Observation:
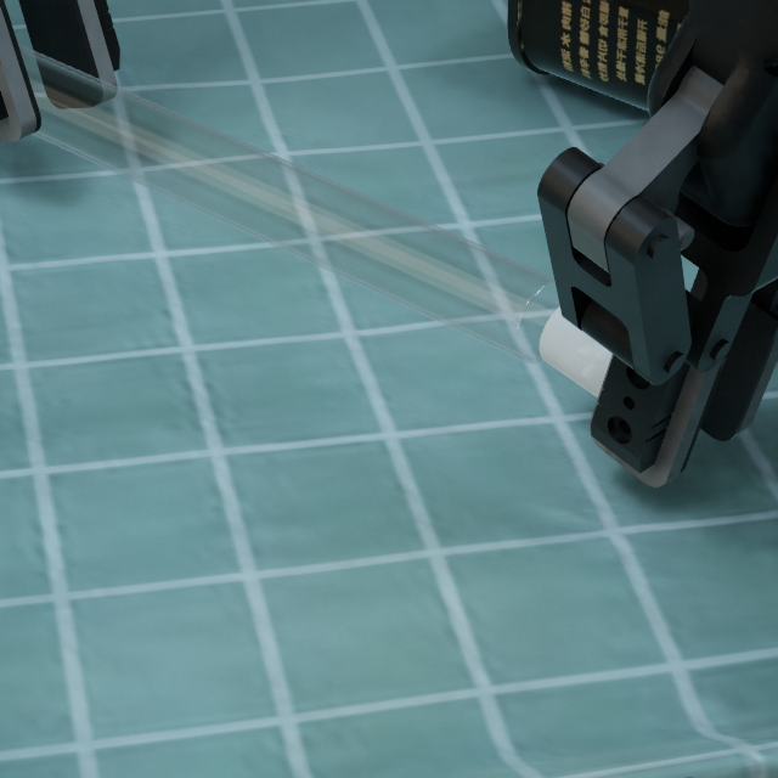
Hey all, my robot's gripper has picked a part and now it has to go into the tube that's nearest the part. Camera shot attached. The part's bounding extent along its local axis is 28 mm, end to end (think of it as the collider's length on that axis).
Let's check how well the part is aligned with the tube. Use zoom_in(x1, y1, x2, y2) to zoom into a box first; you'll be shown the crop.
zoom_in(480, 240, 630, 390)
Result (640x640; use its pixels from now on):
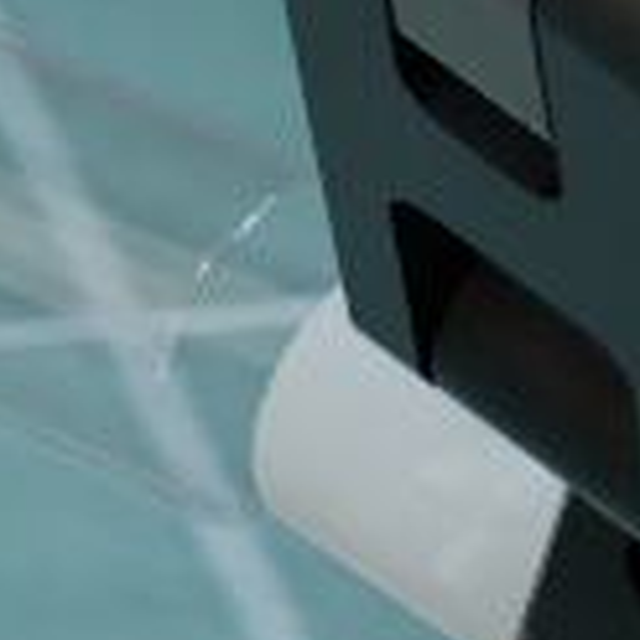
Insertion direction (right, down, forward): [-0.73, -0.35, 0.58]
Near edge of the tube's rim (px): (196, 312)
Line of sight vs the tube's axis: 56°
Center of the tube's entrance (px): (286, 352)
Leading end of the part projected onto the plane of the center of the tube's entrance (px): (313, 366)
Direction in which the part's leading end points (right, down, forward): [-0.73, -0.46, 0.50]
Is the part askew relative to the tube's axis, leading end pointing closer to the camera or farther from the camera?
Closer
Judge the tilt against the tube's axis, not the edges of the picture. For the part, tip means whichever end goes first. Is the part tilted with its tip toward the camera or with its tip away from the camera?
It's tilted 5° with its tip toward the camera.
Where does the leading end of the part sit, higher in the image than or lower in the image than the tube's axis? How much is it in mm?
0.1 mm lower
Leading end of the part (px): (345, 380)
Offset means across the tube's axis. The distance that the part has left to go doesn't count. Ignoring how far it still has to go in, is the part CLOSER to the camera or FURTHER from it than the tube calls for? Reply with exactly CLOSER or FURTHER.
FURTHER
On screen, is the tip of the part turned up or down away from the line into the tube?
up
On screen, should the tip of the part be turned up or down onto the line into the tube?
down
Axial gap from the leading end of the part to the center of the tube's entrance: 2.2 mm
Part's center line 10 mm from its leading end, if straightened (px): (494, 446)
